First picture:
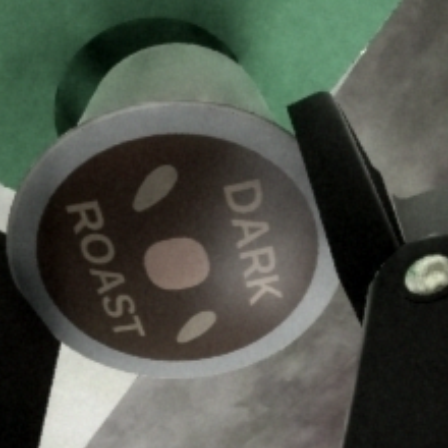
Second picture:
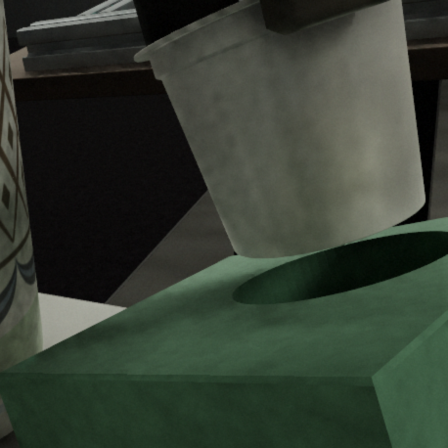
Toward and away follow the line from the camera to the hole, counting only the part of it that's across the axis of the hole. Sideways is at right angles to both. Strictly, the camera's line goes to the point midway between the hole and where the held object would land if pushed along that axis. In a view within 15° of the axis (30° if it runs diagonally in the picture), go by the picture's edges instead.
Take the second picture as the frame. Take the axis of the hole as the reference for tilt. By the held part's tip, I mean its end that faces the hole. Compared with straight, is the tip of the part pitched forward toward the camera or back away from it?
The tip is pitched back away from the camera.
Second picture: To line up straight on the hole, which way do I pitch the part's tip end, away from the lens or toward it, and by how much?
Toward the lens, 6°
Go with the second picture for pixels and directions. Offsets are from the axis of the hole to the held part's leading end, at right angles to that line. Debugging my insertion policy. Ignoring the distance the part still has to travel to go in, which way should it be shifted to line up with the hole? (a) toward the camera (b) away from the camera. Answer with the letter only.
a
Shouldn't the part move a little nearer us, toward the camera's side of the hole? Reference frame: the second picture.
Yes
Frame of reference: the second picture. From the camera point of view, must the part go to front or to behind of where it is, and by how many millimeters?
To front, 4 mm
